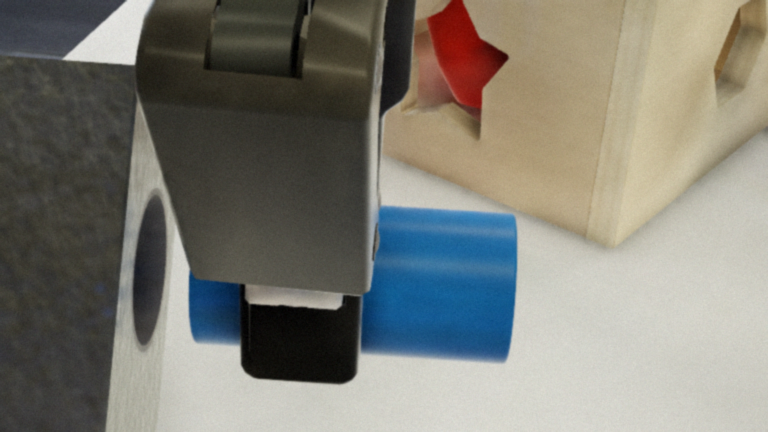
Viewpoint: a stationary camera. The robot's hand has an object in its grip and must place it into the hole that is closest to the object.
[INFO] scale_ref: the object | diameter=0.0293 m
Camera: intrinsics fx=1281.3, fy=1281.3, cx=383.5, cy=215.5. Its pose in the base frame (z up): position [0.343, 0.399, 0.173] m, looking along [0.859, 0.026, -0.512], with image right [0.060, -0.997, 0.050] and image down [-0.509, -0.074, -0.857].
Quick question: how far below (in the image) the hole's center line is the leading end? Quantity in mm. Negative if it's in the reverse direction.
-1.0
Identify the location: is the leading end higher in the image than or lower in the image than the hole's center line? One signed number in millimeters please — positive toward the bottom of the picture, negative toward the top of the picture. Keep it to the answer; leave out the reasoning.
-1.0
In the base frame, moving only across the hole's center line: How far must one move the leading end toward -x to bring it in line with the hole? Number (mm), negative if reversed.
-3.5
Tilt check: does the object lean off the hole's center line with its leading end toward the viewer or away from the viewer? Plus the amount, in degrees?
0°
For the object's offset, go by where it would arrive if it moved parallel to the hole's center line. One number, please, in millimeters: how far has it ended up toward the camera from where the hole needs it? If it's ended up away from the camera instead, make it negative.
+4.9 mm
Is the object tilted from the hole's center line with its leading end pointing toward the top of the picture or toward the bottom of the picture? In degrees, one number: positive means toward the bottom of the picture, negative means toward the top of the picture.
+1
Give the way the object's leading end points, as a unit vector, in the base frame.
[-0.01, 1.00, -0.01]
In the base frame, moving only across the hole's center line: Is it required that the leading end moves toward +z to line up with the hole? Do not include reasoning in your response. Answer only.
No
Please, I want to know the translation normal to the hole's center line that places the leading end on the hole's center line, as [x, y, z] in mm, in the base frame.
[3.5, 0.0, -3.5]
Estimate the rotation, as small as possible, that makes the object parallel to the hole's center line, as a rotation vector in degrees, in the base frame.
[0, 0, -1]
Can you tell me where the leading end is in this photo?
[201, 268]
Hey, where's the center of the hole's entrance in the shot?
[150, 270]
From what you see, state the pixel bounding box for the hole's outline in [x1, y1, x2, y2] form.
[132, 194, 166, 345]
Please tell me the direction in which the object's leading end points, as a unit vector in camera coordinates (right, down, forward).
[-1.00, -0.06, 0.02]
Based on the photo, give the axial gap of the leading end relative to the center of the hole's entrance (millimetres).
11.0 mm
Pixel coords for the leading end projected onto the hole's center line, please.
[205, 274]
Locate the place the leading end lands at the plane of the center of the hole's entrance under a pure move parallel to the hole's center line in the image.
[145, 264]
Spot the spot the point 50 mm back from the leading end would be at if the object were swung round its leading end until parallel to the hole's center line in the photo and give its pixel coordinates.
[458, 288]
